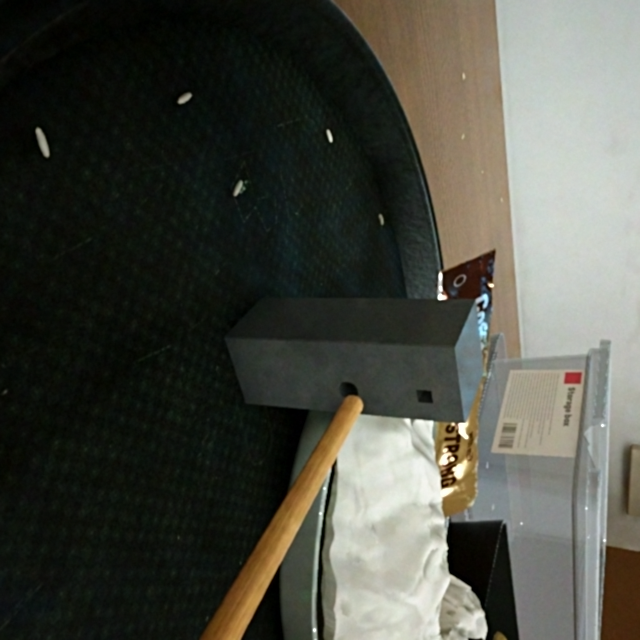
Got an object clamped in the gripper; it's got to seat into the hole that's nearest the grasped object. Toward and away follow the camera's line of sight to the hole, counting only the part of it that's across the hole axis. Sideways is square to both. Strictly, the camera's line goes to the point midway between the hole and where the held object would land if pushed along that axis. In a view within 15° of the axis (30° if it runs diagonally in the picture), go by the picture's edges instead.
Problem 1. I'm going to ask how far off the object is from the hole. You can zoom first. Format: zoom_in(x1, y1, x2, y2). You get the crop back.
zoom_in(290, 340, 420, 470)
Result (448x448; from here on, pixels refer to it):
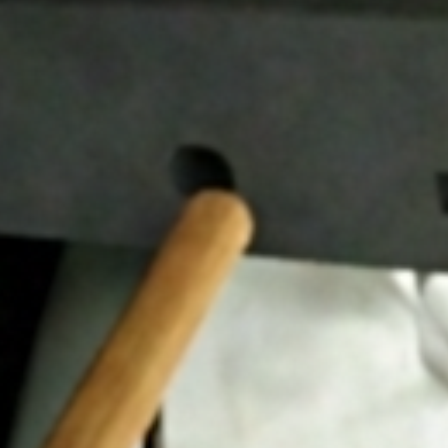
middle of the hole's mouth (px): [200, 174]
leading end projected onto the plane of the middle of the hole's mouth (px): [262, 145]
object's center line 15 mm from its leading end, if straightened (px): [153, 330]

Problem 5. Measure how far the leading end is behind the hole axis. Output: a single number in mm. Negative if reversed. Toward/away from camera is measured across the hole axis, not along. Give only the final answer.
-6.6

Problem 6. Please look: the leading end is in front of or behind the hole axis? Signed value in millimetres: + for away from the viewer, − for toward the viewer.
-6.6

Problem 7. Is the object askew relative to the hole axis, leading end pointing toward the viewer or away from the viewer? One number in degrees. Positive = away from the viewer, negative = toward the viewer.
0

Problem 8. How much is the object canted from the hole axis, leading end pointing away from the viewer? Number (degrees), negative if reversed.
0
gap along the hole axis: 9.1 mm
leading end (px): [223, 210]
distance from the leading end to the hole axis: 7.4 mm
